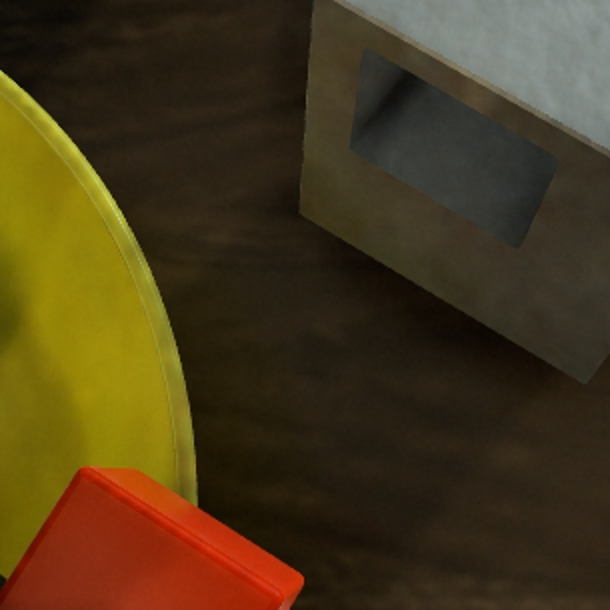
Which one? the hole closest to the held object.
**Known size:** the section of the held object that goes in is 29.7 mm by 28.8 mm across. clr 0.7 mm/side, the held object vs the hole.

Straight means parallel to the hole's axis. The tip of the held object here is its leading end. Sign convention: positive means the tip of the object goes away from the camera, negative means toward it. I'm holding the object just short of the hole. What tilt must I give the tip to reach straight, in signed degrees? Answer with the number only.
14
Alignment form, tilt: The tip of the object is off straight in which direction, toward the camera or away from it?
The tip is off straight by 14° toward the camera.
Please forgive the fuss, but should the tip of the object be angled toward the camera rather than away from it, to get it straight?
No
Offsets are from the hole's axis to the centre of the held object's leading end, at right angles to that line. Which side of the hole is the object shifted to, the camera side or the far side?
The far side, 4.1 mm.
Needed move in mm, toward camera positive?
4.1 mm
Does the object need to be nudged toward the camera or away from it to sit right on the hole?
Toward it
